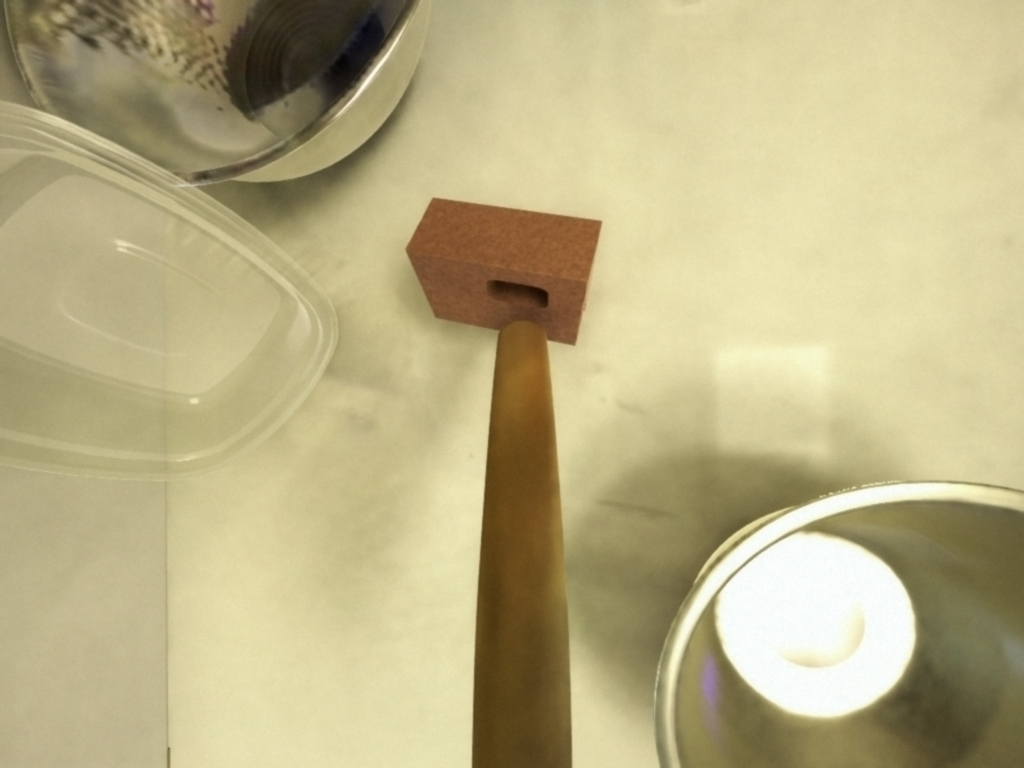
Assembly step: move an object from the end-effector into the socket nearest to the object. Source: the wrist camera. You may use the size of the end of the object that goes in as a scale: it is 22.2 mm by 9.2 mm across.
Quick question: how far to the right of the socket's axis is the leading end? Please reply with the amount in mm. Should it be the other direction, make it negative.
6.5

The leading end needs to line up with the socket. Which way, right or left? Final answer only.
left
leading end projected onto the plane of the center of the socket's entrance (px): (526, 314)

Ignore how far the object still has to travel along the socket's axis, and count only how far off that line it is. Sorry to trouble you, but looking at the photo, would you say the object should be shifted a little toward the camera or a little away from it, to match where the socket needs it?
toward

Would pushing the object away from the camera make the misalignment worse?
Yes
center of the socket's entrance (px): (517, 294)
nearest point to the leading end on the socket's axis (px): (512, 308)

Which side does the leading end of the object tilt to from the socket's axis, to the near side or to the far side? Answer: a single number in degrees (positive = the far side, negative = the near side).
14.9

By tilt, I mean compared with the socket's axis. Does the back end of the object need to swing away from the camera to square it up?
Yes
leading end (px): (522, 328)
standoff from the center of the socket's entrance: 7.7 mm

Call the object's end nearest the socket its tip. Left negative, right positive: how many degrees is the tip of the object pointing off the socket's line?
-11.8°
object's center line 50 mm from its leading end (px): (522, 427)

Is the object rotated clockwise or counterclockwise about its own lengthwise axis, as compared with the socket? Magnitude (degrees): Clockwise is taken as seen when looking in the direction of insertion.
counterclockwise, 2.1°
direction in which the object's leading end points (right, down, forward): [0.02, -0.81, 0.59]
